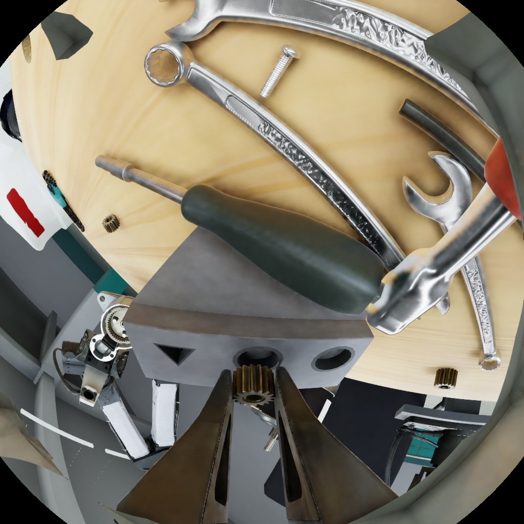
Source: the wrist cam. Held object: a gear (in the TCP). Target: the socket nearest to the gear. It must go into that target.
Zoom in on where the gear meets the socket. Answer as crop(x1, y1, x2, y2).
crop(200, 320, 310, 430)
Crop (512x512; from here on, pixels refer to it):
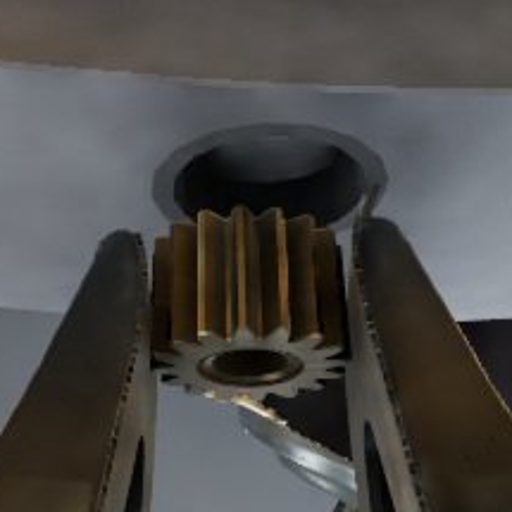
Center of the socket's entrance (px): [270, 191]
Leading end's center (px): [246, 251]
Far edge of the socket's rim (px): [271, 238]
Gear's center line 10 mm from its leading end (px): [249, 340]
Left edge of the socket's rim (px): [172, 194]
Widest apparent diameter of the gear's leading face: 187 px
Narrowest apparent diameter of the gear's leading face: 86 px
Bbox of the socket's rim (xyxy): [172, 136, 366, 238]
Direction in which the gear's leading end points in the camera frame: [-0.05, -0.54, 0.84]
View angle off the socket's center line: 57°
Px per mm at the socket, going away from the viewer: 5.0
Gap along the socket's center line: 8.4 mm
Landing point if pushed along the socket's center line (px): [243, 182]
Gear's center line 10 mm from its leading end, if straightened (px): [250, 339]
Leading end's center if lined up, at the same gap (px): [274, 259]

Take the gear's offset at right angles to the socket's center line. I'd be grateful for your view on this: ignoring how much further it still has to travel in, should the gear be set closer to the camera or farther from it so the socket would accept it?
farther

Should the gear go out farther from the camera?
Yes

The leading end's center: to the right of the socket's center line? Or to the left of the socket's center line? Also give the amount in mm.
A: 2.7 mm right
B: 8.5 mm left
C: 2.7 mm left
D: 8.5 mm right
C

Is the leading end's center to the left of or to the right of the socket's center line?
Left
